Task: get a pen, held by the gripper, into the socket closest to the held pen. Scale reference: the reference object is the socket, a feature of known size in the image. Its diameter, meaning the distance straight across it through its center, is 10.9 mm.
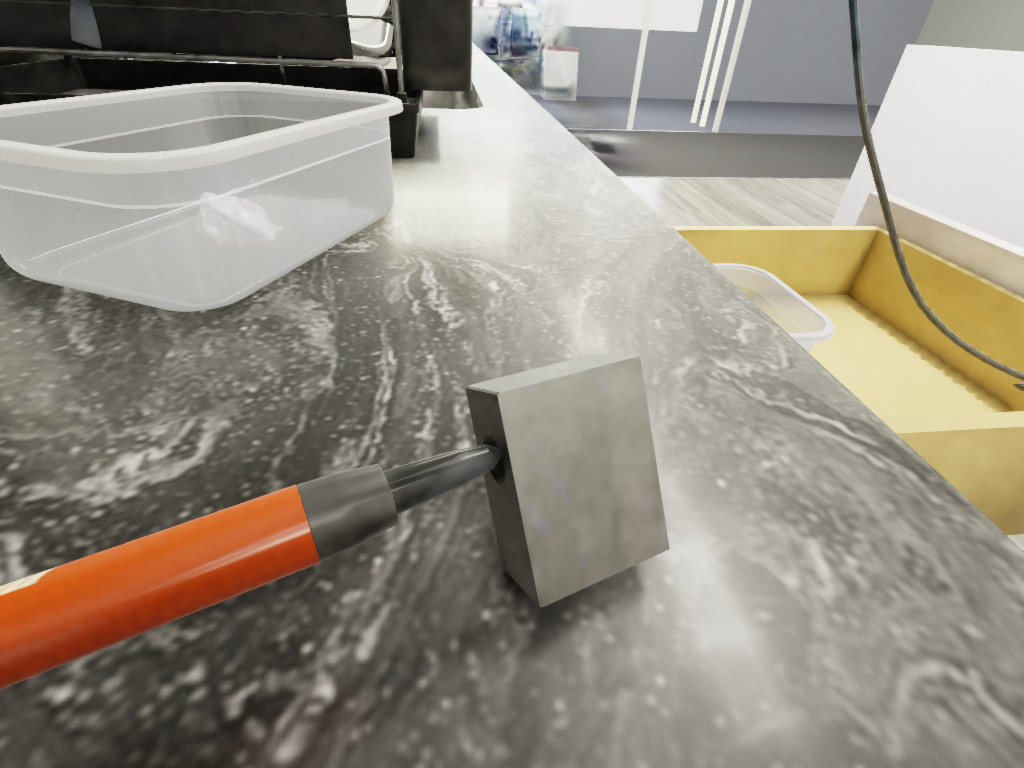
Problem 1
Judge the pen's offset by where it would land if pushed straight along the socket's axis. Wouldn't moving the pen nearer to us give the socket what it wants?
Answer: No
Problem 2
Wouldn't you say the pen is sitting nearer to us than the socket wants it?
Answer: Yes
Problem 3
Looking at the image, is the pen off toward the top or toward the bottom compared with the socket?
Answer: It's off toward the top of the image.
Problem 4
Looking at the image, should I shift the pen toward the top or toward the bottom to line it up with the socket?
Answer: Shift it toward the bottom of the image.
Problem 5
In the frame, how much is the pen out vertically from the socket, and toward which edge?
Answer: 1.1 mm, toward the top edge
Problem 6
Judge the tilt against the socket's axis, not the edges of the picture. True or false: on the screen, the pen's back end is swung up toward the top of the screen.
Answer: False
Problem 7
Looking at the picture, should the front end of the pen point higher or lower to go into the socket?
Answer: lower
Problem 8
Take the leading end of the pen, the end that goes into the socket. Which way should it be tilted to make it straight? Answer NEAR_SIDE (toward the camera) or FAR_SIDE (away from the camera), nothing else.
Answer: NEAR_SIDE
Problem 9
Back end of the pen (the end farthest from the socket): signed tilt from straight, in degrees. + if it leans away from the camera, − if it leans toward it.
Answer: -3°
